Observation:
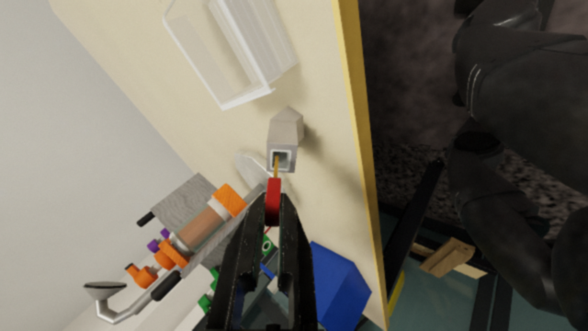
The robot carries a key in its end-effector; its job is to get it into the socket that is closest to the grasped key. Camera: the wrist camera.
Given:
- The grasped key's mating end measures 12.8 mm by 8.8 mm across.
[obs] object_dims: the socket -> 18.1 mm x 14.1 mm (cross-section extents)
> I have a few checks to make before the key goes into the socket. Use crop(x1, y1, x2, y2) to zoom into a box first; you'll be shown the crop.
crop(230, 110, 330, 210)
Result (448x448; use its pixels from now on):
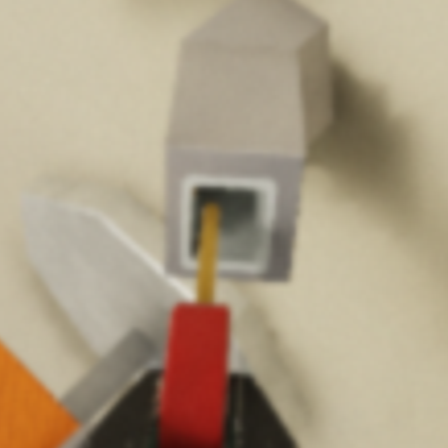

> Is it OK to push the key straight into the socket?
Not yet. Swing the key's tail end 2 degrees nearer to the camera, pivoting on its leading end. Move the key 3.0 mm to the right and 2.4 mm further from the camera. Then slide it straight in.

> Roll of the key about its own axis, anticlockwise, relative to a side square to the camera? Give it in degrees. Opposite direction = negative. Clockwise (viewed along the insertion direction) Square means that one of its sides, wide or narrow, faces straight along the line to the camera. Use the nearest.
3
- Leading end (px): (211, 217)
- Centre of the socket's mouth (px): (227, 226)
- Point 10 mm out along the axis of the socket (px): (225, 259)
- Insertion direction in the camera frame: [-0.03, -0.63, 0.77]
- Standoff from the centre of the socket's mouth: 0.9 mm
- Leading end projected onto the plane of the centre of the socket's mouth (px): (212, 215)
